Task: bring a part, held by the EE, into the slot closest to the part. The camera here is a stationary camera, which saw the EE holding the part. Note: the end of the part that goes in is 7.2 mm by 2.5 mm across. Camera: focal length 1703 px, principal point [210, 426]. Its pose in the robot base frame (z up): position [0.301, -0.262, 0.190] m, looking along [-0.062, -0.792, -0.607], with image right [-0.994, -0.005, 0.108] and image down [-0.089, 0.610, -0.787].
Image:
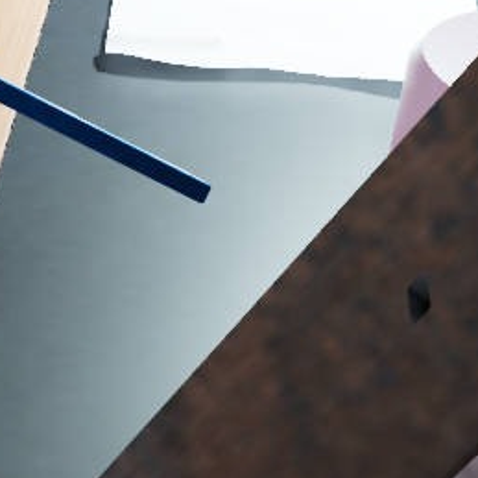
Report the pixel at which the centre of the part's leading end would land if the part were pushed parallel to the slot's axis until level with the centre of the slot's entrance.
[399, 318]
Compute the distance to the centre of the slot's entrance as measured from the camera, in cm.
20.9 cm
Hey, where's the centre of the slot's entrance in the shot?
[418, 297]
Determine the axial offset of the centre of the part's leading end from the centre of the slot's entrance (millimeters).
29.7 mm
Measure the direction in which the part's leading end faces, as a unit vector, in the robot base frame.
[-0.91, -0.02, -0.41]
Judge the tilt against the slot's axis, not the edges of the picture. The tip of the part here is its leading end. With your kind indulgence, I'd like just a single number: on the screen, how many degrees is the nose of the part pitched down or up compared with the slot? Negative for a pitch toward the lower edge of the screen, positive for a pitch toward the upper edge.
+5.7°
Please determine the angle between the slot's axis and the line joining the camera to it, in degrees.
65.4°
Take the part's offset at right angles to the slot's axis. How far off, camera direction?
1.5 mm too far from the camera.
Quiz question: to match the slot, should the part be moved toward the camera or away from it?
Toward it
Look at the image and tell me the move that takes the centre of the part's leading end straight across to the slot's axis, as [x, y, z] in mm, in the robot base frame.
[-1.9, 0.0, 3.2]
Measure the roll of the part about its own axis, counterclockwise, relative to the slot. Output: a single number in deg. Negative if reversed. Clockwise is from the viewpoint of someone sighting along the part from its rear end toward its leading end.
26.3
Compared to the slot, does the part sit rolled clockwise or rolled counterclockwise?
Counterclockwise
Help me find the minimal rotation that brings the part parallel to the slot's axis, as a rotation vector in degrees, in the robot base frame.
[1, -6, -1]
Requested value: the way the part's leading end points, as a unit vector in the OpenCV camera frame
[0.86, 0.39, 0.32]
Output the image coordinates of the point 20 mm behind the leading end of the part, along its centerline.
[49, 115]
